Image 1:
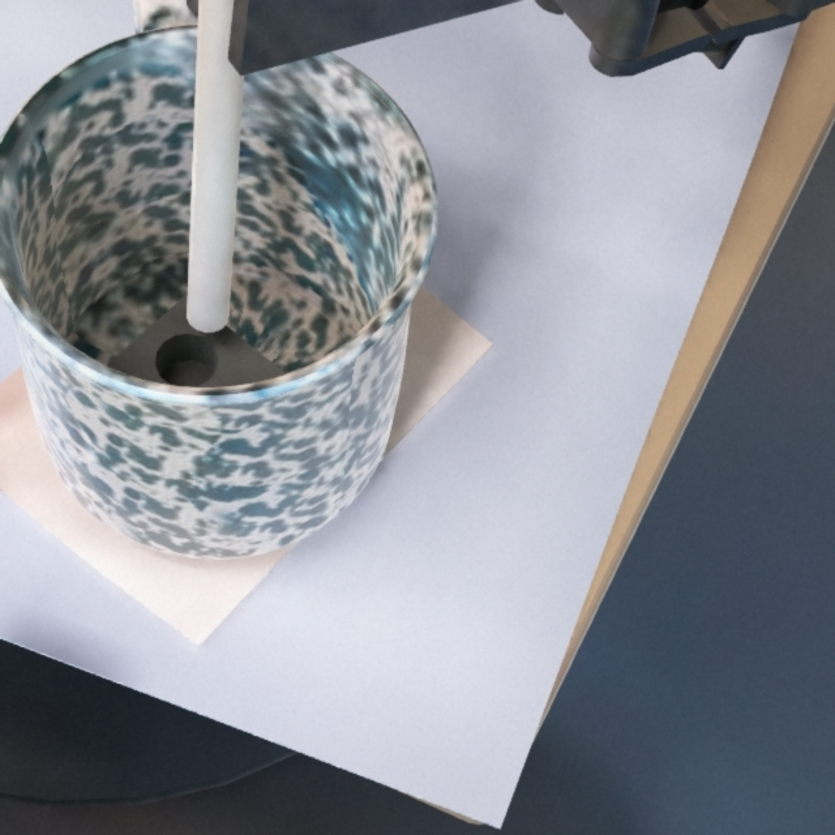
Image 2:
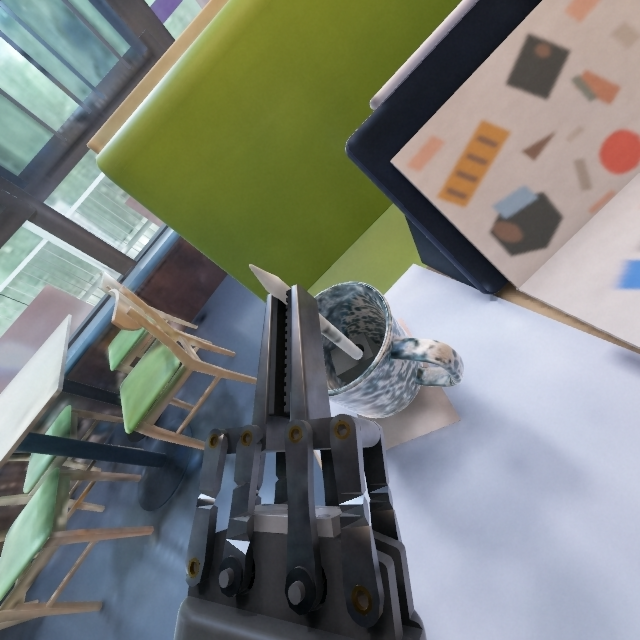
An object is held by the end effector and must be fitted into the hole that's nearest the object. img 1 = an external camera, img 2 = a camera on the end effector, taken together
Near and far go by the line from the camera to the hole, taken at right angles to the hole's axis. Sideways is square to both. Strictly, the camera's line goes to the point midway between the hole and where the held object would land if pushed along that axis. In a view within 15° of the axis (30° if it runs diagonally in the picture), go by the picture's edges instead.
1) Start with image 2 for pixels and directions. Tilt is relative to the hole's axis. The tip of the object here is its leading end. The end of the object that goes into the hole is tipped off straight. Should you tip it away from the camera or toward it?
toward

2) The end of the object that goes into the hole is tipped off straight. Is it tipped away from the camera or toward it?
away

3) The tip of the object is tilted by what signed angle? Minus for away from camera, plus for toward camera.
-7°

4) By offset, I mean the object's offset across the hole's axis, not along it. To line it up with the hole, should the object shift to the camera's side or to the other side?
the other side

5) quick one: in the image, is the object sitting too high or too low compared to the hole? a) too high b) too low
b

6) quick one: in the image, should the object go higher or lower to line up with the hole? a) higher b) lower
a

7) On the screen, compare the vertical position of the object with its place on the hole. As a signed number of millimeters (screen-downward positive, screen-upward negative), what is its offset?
+2.0 mm
